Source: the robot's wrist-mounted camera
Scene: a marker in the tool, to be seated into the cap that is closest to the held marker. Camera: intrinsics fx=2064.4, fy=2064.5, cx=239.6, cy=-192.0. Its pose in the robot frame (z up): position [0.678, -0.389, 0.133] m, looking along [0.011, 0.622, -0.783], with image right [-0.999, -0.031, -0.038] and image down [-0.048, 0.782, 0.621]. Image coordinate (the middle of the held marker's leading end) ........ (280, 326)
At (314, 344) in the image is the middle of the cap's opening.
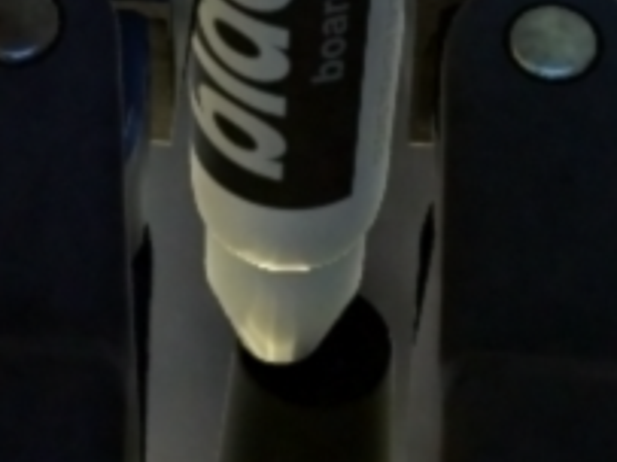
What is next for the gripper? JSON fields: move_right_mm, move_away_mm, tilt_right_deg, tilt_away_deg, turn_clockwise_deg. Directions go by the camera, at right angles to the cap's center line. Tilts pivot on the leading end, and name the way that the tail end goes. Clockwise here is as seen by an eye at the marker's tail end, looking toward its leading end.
{"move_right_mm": 3.4, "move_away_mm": 0.5, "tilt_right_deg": 1, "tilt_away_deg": 2, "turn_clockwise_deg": 0}
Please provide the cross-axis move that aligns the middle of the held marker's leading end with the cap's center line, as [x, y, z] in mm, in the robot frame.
[-3.4, 0.0, -0.4]
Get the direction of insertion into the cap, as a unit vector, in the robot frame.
[0.00, 1.00, 0.00]
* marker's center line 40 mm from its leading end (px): (295, 38)
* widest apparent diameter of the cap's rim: 153 px
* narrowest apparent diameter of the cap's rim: 125 px
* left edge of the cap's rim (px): (238, 337)
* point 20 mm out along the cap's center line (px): (326, 205)
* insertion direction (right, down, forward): [-0.03, 0.78, 0.62]
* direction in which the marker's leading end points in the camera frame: [-0.02, 0.76, 0.65]
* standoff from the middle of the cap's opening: 2.8 mm
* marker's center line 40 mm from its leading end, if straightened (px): (301, 24)
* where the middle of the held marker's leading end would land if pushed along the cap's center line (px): (279, 345)
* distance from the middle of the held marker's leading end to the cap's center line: 3.4 mm
